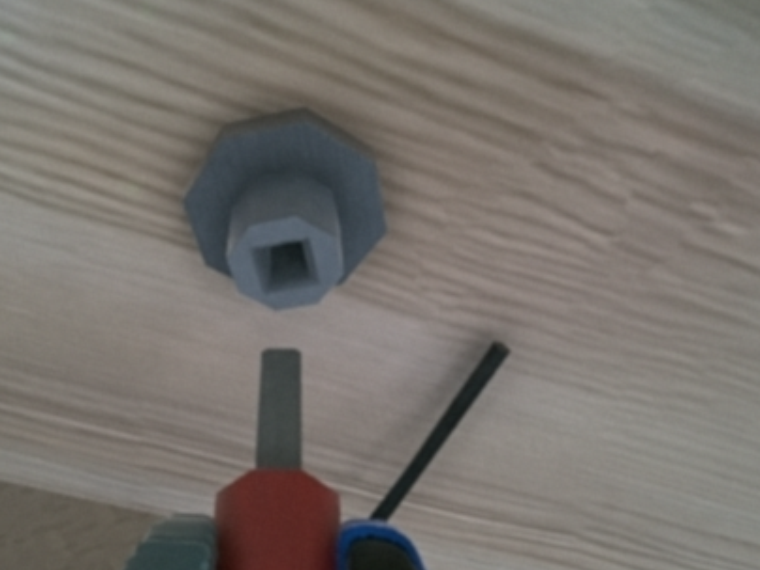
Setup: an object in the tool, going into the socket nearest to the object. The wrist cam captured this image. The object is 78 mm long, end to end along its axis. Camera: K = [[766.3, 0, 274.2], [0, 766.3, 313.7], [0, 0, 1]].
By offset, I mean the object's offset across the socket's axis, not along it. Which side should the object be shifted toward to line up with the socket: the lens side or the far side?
the lens side

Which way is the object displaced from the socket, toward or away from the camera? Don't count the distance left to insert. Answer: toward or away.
away

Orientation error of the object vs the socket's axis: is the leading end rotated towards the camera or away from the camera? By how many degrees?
1° away

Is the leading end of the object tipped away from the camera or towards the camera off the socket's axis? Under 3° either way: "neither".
neither

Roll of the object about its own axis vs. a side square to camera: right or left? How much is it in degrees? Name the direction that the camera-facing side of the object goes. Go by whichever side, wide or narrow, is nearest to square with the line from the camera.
2° left

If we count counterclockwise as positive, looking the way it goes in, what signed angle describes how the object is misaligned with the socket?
-12°
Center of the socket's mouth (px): (285, 266)
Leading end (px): (281, 359)
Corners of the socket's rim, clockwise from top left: (251, 249), (306, 239), (317, 283), (264, 292)
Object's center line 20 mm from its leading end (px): (279, 437)
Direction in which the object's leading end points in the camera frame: [0.02, -0.63, 0.78]
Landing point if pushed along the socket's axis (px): (283, 274)
